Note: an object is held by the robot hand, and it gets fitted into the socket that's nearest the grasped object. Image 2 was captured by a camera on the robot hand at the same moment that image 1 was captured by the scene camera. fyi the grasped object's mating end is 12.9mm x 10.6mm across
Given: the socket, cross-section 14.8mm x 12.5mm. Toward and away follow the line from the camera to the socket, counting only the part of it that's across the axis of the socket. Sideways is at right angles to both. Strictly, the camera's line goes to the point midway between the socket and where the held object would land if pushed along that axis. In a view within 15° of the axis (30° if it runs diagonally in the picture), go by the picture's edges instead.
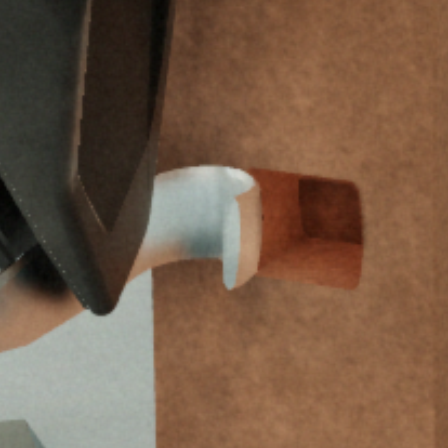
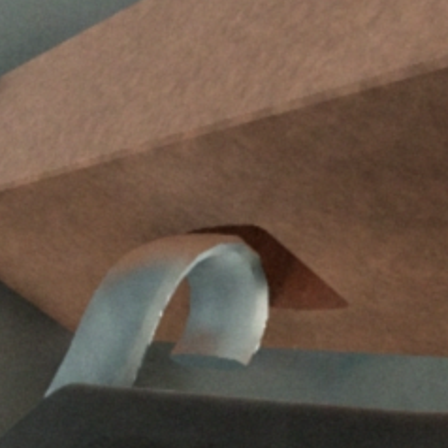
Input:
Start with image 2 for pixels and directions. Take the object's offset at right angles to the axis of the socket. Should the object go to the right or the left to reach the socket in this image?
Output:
The right
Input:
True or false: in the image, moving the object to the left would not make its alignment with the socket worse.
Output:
False
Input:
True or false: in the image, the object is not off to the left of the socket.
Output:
False
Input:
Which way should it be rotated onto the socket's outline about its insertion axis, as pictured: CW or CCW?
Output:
CCW
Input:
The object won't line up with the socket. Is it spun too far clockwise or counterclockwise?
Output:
It's spun 3° too far clockwise.
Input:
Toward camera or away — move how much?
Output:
5.2 mm away from the camera.
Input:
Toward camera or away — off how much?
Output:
5.2 mm toward the camera.
